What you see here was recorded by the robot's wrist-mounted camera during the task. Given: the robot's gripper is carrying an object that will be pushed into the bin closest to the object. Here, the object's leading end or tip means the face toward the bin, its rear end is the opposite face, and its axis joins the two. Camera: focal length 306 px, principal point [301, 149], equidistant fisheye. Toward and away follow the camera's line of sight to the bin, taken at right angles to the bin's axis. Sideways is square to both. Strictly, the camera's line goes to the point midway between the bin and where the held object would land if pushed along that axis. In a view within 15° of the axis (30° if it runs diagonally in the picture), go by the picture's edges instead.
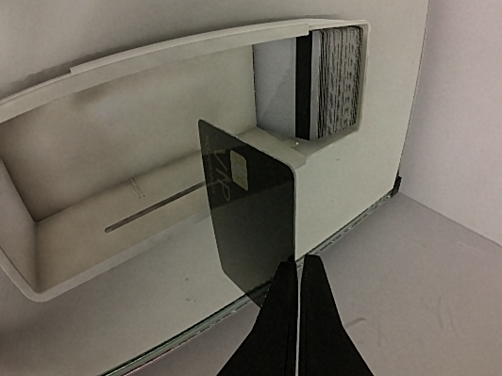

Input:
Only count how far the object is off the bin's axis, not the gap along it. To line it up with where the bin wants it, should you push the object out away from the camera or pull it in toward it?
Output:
Push out

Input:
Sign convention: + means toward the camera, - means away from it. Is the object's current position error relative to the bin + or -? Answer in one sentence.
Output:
The error is +.

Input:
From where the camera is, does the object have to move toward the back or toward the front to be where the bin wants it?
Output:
back

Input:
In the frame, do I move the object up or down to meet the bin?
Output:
up

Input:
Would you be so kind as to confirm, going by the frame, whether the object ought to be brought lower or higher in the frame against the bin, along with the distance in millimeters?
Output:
Higher, 33.9 mm

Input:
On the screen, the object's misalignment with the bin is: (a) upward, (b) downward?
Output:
(b) downward

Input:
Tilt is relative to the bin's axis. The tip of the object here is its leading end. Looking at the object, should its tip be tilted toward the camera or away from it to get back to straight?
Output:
toward

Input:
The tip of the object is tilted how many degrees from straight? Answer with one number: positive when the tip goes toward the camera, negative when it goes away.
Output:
-2°

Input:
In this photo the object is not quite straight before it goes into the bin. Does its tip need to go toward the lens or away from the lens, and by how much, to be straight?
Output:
Toward the lens, 2°

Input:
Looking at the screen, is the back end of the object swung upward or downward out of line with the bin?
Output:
upward
